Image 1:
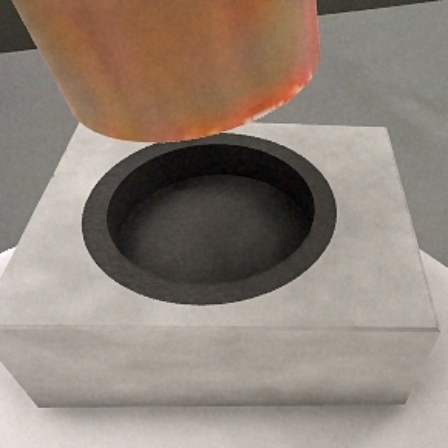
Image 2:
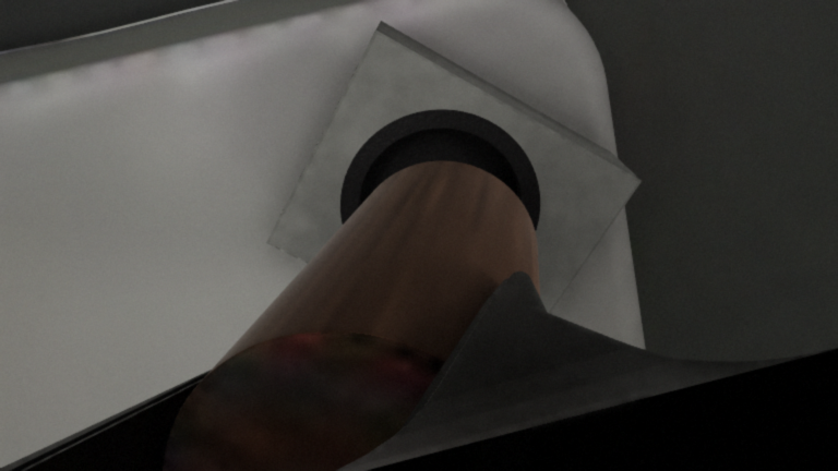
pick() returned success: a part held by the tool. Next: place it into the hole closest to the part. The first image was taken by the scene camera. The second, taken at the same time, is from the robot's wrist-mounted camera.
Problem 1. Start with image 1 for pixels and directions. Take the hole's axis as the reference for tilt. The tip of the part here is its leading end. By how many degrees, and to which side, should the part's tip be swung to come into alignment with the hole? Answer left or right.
10 degrees, left

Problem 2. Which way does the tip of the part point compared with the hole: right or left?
Right
